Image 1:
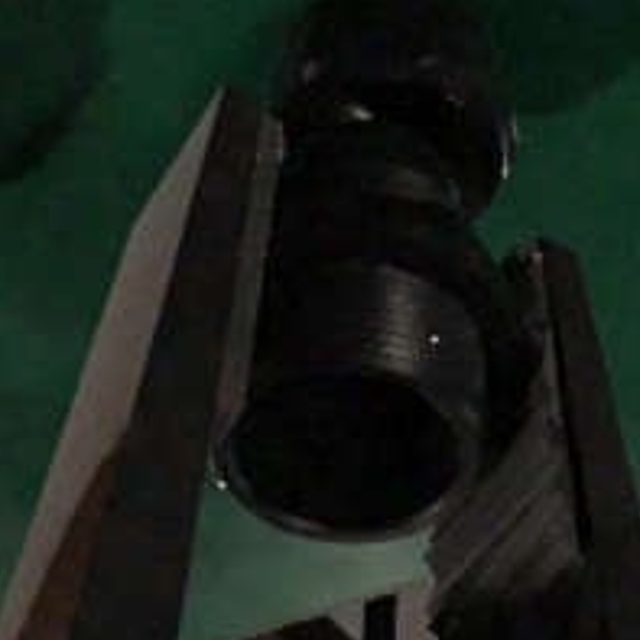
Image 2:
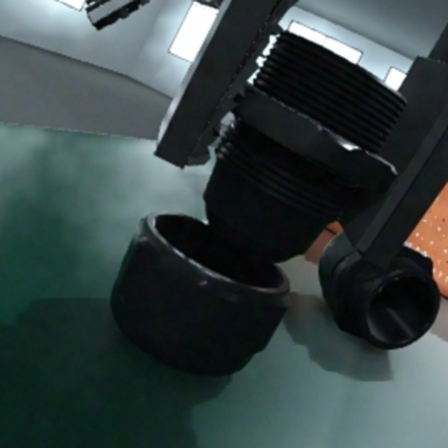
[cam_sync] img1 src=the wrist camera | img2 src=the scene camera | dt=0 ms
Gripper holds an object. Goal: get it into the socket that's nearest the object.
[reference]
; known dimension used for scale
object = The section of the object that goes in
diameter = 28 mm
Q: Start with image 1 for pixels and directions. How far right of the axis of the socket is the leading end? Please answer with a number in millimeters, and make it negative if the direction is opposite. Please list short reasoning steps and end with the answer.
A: Leading end at (366, 172), socket at (385, 163)
Gap along the axis ≈ 5.3 mm
Pushed straight in, it lands at (367, 147)
Its miss has a component of 18.4 px left
Scale that way ≈ 6.41 px/mm
Offset = 18.4 / 6.41 = 2.9 mm
Answer: -2.9

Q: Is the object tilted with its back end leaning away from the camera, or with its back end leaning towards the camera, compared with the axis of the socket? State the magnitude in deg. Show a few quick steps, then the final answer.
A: Leading end at (366, 172)
30 mm back along its center line: (354, 341)
If it were straight, that would be at (354, 351)
The difference has a component of 9.5 px towards the camera
At about 5.18 px/mm, that's 9.5 / 5.18 = 1.8 mm
Its back end leans asin(1.8 / 30) = 3° that way, so its leading end points away from the camera
Answer: towards, 3 degrees

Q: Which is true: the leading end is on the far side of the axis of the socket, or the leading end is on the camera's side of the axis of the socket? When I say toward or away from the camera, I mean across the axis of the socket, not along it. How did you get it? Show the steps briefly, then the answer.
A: Image 1: leading end at (366, 172), socket at (385, 163)
Image 2: leading end at (245, 238), socket at (219, 249)
Let g be the gap along the axis, d the offset away from image 1's camera, and s the offset to the right in image 1
s ≈ -2.9 mm
In image 1 it looks 1.5 mm out along the axis: 0.72 g + 0.7 d + 0.01 s = 1.5
In image 2 it looks 4.9 mm out along the axis: 0.96 g + 0.21 d - 0.19 s = 4.9
Solving: g = 5.2 mm, d = -3.2 mm
Answer: camera's side
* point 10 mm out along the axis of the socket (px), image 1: (382, 213)
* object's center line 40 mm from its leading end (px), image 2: (332, 86)
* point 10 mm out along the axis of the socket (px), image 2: (238, 212)
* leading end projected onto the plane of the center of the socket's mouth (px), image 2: (235, 257)
